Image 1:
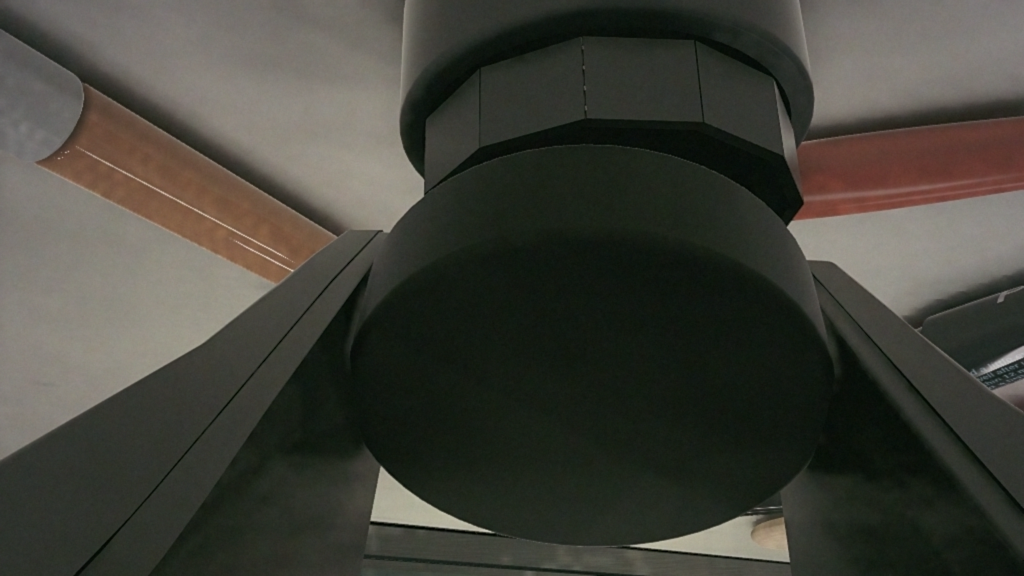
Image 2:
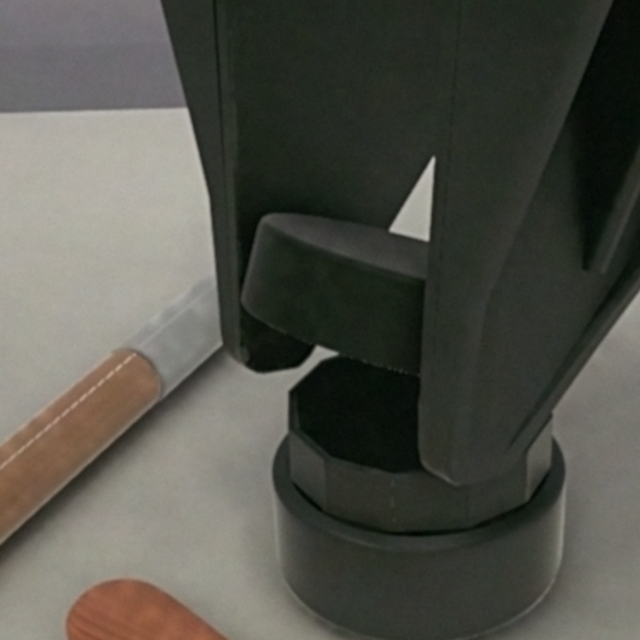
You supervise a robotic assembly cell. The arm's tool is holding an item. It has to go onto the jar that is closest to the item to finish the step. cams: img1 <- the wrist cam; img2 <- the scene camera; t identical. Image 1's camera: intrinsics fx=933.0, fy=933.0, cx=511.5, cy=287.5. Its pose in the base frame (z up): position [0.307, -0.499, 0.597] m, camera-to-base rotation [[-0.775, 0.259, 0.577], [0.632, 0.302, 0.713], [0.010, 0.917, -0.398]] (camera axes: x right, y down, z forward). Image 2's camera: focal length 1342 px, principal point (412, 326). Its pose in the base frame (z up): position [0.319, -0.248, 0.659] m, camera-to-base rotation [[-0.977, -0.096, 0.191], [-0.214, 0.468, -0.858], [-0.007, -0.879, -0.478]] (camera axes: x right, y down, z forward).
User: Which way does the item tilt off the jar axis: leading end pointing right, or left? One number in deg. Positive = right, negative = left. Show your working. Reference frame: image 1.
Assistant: Leading end at (586, 324)
10 mm back along its center line: (585, 396)
If it were straight, that would be at (590, 415)
The difference has a component of 3.4 px left
At about 9.85 px/mm, that's 3.4 / 9.85 = 0.3 mm
Its tail end leans asin(0.3 / 10) = 2° that way, so its leading end points right
Final answer: 2

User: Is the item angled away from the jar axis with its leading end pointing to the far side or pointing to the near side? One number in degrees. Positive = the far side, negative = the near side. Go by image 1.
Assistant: 23

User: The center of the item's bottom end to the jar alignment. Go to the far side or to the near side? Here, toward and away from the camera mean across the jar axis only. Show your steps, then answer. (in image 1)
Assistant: Image 1: leading end at (586, 324), jar at (608, 223)
Image 2: leading end at (394, 338), jar at (417, 403)
Let g be the gap along the axis, d the offset away from image 1's camera, and s the offset to the right in image 1
s ≈ -2.9 mm
In image 1 it looks 10.8 mm out along the axis: 0.89 g + 0.46 d + 0.01 s = 10.8
In image 2 it looks 9.8 mm out along the axis: 0.85 g - 0.37 d - 0.38 s = 9.8
Solving: g = 11.1 mm, d = 2.0 mm
Final answer: Near side
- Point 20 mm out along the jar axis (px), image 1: (618, 398)
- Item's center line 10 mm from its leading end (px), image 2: (411, 275)
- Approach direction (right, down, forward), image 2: [0.01, 0.88, 0.48]
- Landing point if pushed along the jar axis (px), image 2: (395, 401)
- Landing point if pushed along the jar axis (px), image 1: (582, 232)

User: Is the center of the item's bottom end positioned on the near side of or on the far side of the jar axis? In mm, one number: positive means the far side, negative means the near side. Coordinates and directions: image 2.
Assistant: 0.7
